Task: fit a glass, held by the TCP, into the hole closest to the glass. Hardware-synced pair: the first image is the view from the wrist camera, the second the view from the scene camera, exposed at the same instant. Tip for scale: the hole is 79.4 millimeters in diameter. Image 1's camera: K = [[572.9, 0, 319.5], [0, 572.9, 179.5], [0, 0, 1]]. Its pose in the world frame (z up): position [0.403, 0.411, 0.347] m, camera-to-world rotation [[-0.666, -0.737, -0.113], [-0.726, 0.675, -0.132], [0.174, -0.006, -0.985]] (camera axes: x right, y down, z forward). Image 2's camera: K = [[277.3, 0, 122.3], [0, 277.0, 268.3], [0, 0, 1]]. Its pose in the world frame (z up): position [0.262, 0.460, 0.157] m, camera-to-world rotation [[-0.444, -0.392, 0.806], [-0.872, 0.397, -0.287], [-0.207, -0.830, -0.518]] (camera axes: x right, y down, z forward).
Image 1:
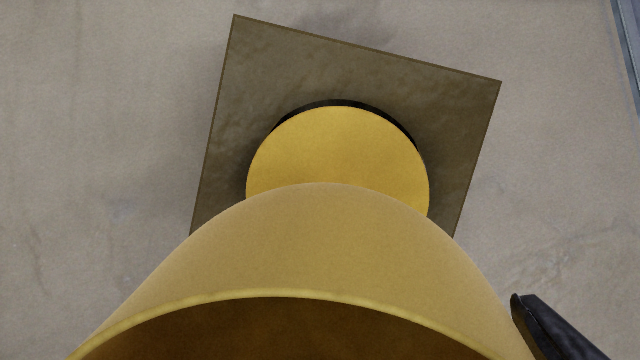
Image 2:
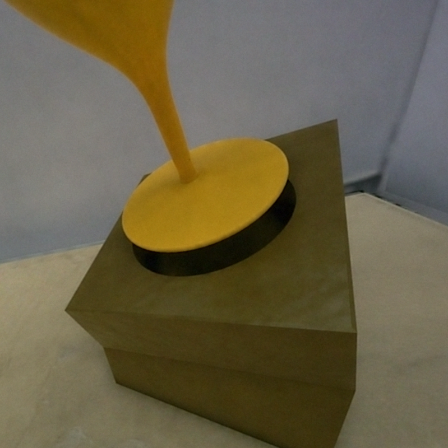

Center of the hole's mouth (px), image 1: [337, 189]
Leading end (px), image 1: [336, 196]
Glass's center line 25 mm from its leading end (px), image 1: [335, 216]
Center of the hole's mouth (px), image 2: [203, 215]
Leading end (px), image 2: [195, 192]
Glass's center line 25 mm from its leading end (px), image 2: [176, 144]
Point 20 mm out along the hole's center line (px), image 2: [189, 181]
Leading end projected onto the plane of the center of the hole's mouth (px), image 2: [204, 214]
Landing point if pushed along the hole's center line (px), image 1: [338, 188]
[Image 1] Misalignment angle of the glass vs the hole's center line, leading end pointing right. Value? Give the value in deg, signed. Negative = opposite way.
-1.4
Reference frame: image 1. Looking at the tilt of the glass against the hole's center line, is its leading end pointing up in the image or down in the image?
Up
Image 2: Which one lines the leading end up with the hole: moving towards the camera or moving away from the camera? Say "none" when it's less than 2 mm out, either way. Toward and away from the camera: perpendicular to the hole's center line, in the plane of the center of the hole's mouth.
none
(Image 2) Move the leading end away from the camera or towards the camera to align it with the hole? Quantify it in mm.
0.3 mm towards
